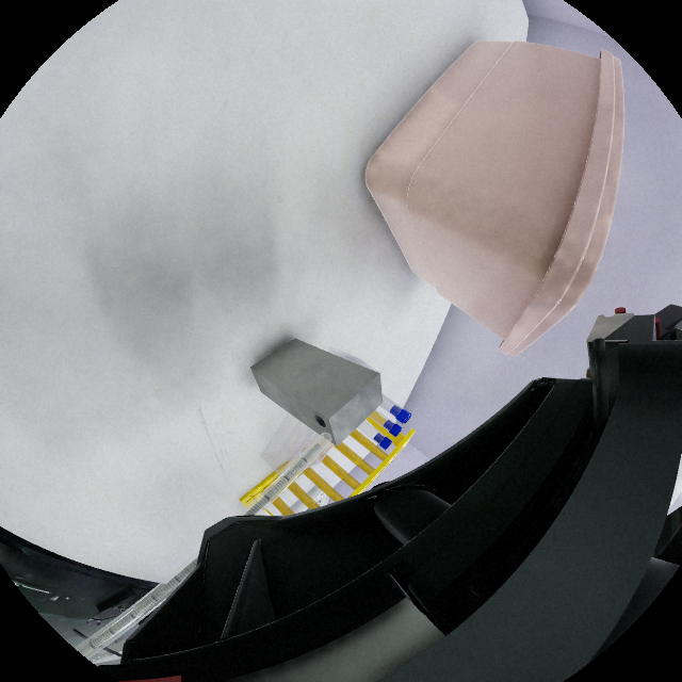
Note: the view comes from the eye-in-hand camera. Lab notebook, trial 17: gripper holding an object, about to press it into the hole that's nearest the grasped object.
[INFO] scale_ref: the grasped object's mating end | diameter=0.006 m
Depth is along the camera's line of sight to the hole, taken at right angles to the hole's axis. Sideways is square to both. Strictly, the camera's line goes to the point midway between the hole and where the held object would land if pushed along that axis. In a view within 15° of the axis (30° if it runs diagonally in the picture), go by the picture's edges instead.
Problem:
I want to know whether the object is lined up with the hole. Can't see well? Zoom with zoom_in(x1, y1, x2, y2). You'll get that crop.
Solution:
zoom_in(280, 380, 390, 490)
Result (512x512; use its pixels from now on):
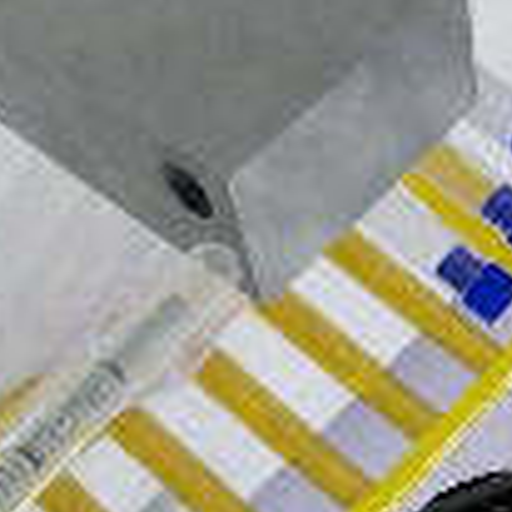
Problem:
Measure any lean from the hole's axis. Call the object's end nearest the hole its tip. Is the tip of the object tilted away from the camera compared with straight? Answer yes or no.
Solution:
yes
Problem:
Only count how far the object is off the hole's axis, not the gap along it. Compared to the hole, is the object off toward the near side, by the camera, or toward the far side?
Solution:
Toward the near side, 7.3 mm.
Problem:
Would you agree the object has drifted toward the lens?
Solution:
Yes
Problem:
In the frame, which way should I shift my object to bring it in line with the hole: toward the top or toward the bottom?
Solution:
top
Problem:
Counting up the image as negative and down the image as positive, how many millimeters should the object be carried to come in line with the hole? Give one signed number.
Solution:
-8.2 mm
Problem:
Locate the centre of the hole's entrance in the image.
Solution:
(186, 190)
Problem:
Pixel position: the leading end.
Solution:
(224, 256)
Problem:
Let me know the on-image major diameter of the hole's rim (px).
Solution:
73
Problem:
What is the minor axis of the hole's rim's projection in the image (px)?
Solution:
26
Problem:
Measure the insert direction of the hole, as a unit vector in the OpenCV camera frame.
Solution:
[0.68, -0.48, 0.56]
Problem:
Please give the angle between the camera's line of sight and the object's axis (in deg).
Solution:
57
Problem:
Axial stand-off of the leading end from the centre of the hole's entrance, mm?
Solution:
4.6 mm
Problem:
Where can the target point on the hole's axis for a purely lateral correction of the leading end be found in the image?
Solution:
(157, 214)
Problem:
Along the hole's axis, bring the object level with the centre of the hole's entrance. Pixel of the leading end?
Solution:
(254, 229)
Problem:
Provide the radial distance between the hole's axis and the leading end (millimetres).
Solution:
11.0
